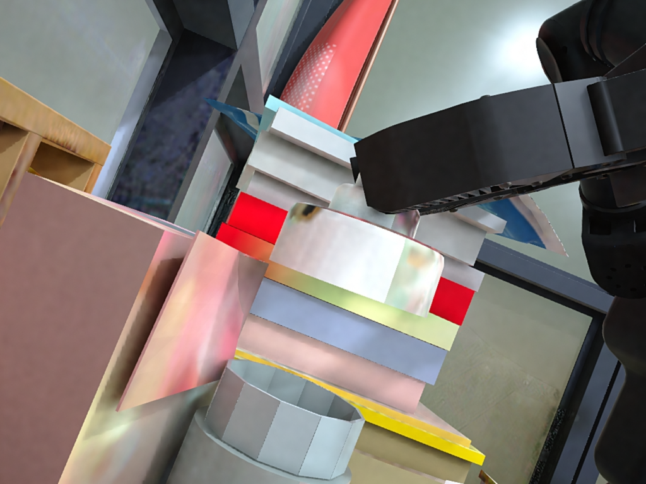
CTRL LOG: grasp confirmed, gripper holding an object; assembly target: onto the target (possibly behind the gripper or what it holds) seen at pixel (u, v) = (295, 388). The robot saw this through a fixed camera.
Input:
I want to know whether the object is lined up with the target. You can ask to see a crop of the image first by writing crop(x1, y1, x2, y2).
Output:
crop(180, 110, 540, 470)
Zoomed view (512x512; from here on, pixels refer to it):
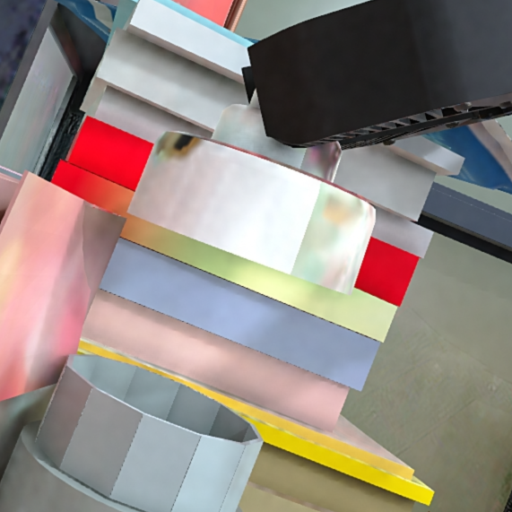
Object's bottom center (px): (237, 253)
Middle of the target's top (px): (164, 396)
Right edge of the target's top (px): (262, 437)
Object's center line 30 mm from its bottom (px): (277, 144)
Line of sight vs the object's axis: 89.0°
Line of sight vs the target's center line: 78.8°
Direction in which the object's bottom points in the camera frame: [-0.35, 0.94, -0.04]
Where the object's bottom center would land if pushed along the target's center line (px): (177, 402)
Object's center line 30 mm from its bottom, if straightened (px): (280, 146)
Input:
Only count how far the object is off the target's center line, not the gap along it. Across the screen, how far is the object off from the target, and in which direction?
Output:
3.6 mm to the right
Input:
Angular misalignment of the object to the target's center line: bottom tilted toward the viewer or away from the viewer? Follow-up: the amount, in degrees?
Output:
Away, 0.2°
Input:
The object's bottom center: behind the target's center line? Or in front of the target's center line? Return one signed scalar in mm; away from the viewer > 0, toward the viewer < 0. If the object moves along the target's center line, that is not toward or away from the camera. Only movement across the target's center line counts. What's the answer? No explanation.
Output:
-0.5
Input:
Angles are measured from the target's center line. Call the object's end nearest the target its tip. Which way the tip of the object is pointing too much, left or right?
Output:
It points too much to the right.
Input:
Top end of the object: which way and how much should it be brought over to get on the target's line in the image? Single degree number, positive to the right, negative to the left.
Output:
1.9°
